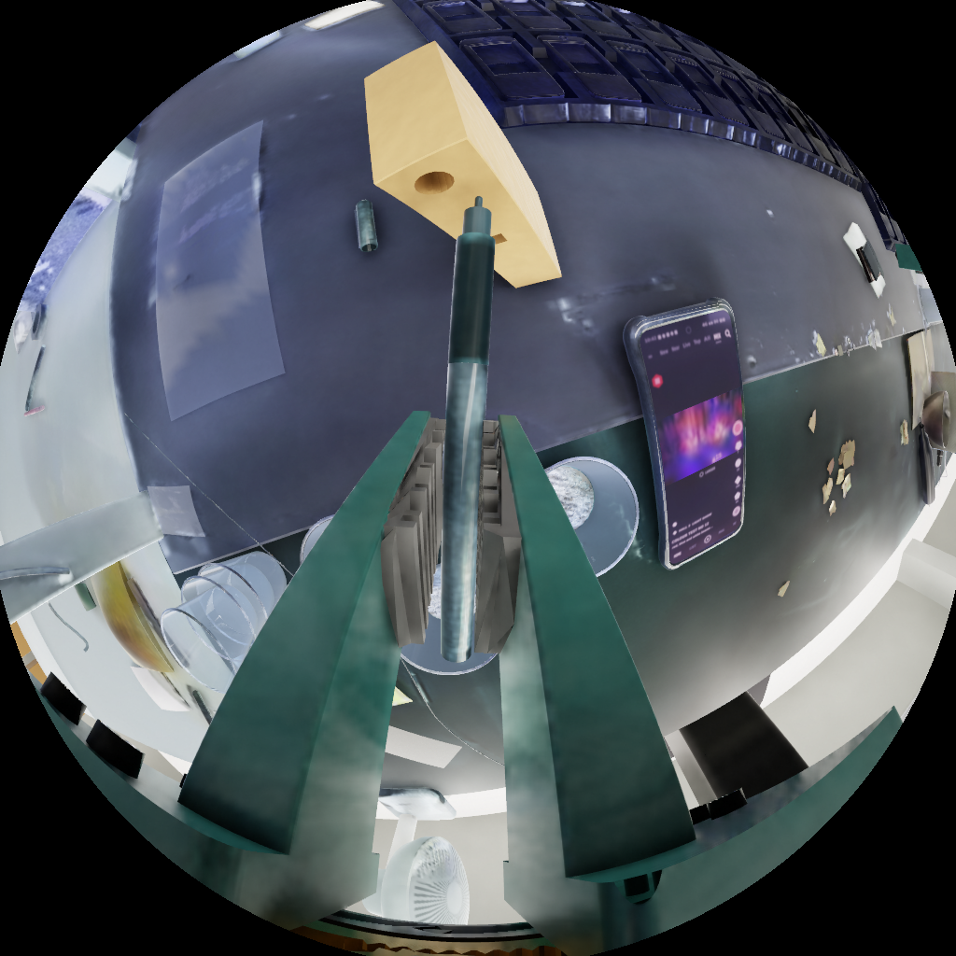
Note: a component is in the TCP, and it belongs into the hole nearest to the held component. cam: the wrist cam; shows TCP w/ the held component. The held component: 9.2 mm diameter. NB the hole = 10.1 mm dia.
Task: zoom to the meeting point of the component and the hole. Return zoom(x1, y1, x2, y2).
zoom(330, 140, 550, 360)
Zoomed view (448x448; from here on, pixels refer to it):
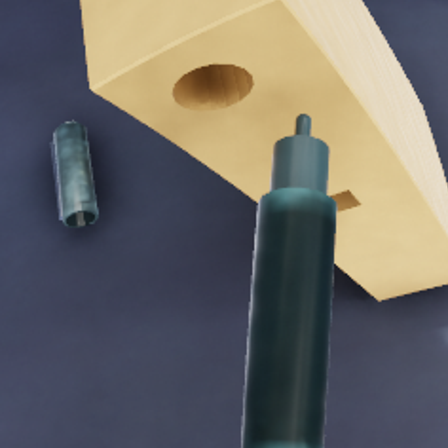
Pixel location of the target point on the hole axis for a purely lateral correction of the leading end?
x=220, y=123
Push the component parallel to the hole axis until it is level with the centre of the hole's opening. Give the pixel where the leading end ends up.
x=294, y=79
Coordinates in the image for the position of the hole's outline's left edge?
x=172, y=98
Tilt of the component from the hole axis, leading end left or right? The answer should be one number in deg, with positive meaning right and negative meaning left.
13.8
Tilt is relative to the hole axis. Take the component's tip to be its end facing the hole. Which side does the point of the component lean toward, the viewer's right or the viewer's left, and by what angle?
The viewer's right, 13.8°
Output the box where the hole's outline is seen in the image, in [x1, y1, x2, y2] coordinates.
[172, 63, 253, 110]
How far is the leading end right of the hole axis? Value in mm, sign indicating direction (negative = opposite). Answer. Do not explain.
10.1
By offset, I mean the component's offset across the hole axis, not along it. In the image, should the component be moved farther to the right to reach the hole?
No
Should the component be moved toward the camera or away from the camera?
toward the camera
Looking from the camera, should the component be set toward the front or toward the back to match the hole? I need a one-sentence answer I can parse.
It should be set toward the front.
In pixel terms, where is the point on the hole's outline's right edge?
x=253, y=79
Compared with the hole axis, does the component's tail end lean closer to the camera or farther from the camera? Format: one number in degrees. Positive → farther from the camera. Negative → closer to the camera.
0.0
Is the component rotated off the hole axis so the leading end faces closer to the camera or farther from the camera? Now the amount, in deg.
0.0°
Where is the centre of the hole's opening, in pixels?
x=213, y=88
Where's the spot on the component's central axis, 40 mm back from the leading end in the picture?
x=284, y=410
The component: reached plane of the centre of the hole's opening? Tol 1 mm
no
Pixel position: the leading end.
x=303, y=114
